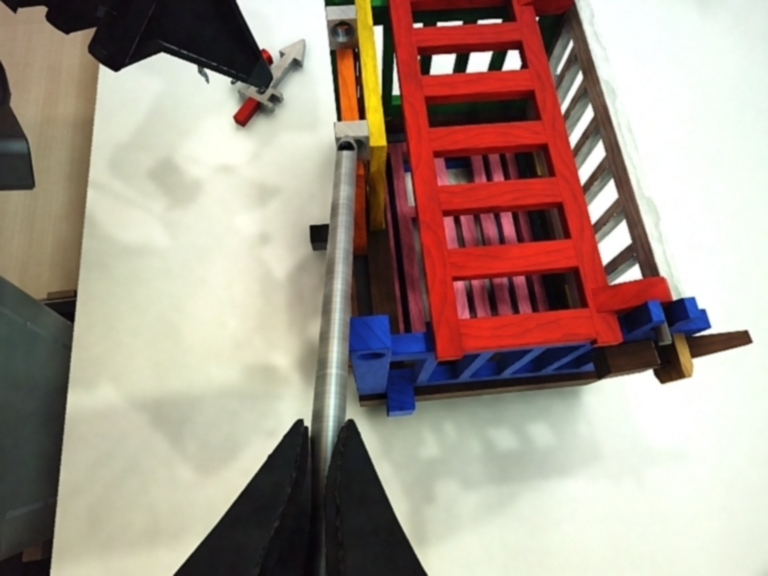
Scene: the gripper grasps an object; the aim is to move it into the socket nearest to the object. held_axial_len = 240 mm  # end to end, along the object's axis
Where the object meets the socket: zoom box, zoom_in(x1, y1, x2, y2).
zoom_in(300, 90, 430, 220)
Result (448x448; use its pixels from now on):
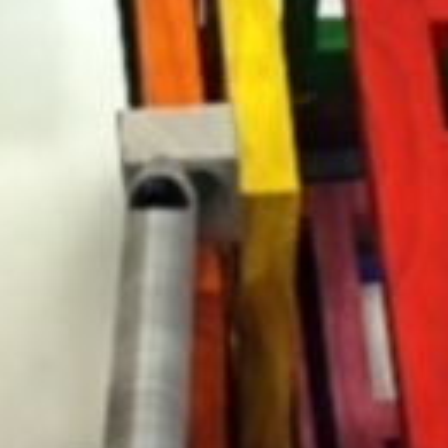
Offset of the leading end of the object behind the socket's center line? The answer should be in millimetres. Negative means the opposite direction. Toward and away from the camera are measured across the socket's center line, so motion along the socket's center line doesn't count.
-11.6
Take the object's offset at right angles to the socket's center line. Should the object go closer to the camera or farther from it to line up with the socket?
Farther
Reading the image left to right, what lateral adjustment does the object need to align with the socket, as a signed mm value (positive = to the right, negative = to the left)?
+2.0 mm
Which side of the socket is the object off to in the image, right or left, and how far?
Left, 2.0 mm
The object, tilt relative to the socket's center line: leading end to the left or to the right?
Right
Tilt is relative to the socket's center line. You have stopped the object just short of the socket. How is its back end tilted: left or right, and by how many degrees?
Left, 5°
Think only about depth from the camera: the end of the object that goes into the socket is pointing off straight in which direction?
Away from the camera
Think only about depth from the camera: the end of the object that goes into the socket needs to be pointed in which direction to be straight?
Toward the camera
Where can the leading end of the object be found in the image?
(163, 171)
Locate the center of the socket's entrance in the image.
(182, 196)
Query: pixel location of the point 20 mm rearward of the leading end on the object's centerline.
(156, 277)
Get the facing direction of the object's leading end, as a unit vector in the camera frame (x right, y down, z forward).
[-0.01, -0.76, 0.65]
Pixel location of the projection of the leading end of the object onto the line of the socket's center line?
(185, 231)
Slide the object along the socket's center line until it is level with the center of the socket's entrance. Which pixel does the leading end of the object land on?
(160, 135)
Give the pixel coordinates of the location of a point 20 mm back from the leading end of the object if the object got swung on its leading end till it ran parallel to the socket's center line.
(176, 322)
